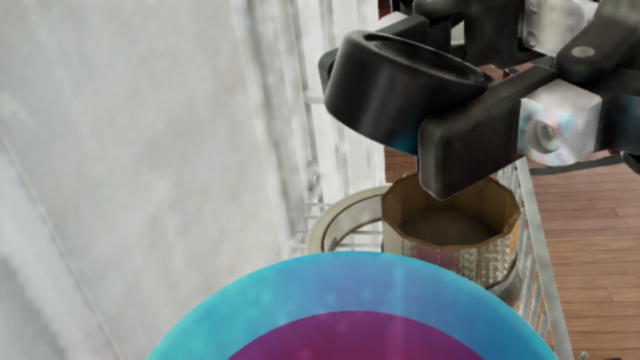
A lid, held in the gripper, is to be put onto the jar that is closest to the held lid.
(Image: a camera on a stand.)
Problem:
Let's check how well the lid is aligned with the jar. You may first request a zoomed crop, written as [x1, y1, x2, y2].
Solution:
[210, 0, 570, 360]
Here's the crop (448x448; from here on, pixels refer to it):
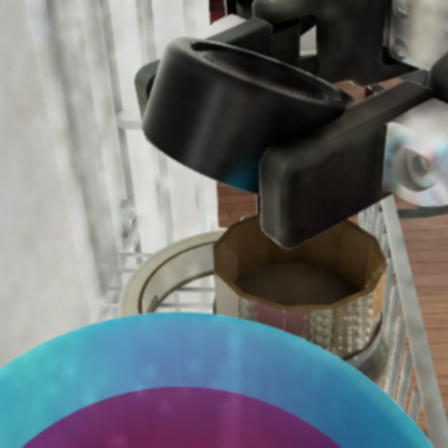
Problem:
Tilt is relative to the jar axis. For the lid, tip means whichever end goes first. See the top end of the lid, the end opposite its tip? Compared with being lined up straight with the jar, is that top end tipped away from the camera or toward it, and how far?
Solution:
Away from the camera, 12 degrees.
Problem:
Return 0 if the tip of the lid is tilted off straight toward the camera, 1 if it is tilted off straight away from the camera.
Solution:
0
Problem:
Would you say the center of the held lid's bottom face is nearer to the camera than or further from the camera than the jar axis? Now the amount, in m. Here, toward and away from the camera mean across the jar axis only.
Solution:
0.0115 m further
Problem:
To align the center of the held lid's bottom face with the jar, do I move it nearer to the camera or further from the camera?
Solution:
nearer
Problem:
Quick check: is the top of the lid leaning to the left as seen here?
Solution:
No.
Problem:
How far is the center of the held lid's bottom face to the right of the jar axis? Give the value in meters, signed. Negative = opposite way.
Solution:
-0.0138
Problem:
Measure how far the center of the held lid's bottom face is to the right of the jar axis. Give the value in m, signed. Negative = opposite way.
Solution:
-0.0138
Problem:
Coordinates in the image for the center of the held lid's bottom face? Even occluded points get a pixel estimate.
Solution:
(233, 154)
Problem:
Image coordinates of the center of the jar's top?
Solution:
(297, 254)
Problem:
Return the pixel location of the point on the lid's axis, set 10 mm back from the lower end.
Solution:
(249, 112)
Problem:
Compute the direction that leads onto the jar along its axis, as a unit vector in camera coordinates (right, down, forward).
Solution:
[0.12, 0.82, 0.55]
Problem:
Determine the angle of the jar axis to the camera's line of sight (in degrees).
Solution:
53
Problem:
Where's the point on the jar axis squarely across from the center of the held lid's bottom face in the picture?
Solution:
(299, 178)
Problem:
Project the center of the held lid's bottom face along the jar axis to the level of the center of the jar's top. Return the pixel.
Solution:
(236, 225)
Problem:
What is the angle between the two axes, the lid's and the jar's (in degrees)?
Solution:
25
